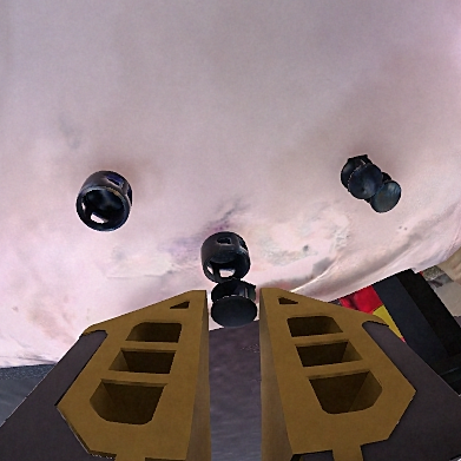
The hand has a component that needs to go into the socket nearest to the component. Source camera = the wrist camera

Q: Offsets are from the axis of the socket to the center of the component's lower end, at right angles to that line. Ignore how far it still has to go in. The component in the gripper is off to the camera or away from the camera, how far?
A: To the camera, 3.3 mm.
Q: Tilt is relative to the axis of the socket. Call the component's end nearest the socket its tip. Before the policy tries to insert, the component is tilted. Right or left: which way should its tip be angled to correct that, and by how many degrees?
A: Left, 8 degrees
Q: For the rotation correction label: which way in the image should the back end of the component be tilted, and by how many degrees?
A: Right, 8°
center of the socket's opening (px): (227, 267)
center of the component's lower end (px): (233, 294)
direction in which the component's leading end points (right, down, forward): [0.02, -0.50, 0.86]
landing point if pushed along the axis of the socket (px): (226, 260)
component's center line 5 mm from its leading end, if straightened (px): (236, 307)
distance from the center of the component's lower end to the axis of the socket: 3.3 mm
